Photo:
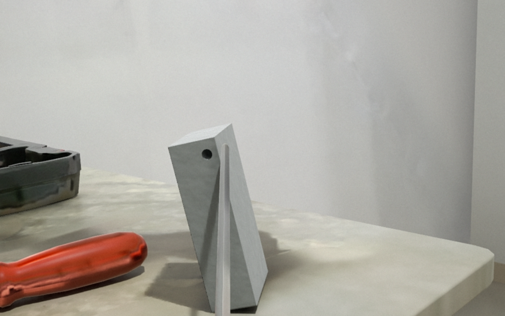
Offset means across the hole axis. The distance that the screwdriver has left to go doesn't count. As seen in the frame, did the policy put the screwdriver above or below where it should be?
Above
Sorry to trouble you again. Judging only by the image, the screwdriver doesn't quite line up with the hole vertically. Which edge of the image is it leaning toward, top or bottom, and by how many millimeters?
Top, 5.6 mm
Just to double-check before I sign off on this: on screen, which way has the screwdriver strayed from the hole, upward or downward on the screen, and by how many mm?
Upward, 5.6 mm
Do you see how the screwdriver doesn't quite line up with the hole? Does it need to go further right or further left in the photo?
It needs to go further left.
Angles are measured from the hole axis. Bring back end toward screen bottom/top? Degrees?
Toward screen top, 8°
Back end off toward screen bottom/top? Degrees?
Toward screen bottom, 8°
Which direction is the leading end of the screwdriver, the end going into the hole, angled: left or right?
left
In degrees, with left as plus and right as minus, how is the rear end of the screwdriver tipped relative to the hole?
-11°
